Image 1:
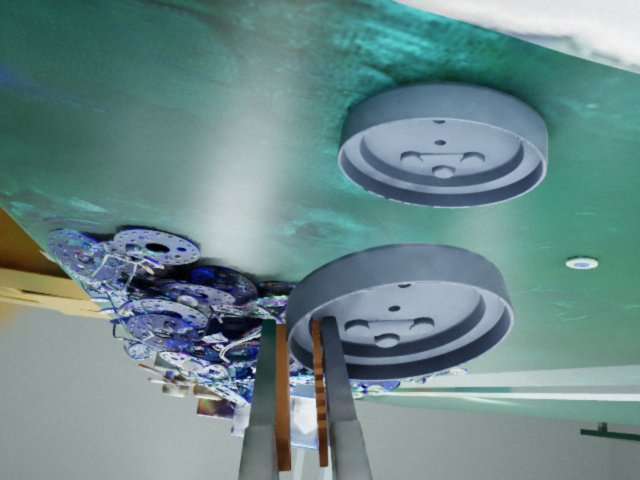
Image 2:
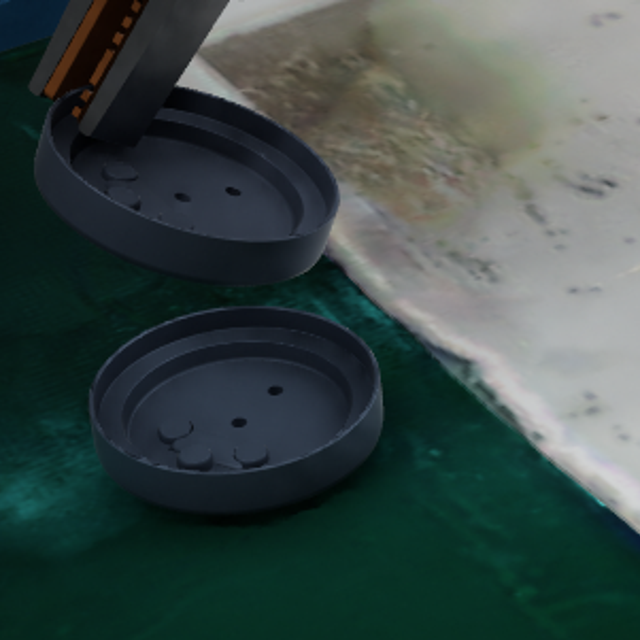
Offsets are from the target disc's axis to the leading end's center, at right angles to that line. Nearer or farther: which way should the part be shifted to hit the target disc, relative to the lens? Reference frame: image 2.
Nearer
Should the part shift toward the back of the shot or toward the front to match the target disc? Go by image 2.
Toward the front
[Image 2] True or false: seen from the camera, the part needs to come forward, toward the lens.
True
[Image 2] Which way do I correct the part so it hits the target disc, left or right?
right
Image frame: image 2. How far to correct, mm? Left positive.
-7 mm
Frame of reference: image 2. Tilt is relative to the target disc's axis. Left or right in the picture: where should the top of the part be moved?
Left
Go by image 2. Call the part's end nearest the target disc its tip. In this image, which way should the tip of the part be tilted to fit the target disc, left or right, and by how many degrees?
Right, 22 degrees
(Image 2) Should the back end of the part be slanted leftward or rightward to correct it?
It should be slanted leftward.
